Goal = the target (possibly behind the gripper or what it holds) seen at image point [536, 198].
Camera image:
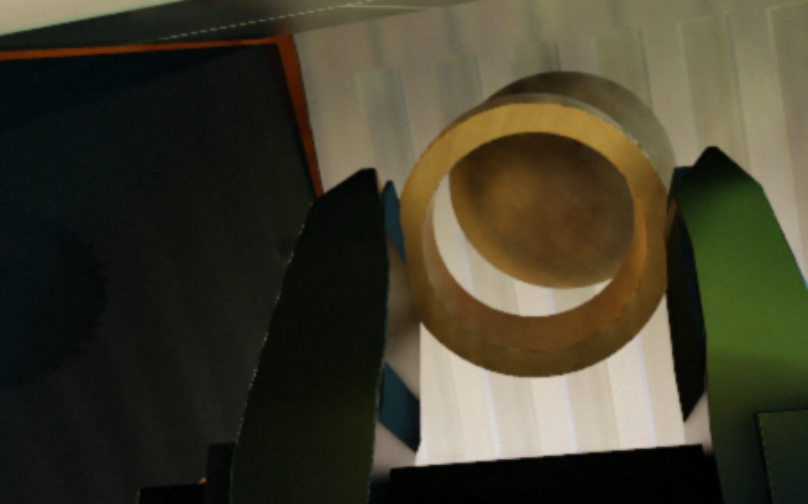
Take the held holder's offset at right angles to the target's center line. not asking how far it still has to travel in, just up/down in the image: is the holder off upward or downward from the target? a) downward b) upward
a

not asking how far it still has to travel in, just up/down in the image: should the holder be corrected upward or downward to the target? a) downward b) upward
b

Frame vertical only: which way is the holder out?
Toward the bottom

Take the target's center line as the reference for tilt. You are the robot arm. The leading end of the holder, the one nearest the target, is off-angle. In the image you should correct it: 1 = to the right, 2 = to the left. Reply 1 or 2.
1

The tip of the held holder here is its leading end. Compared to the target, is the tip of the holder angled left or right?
Left.

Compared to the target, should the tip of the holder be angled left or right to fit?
Right.
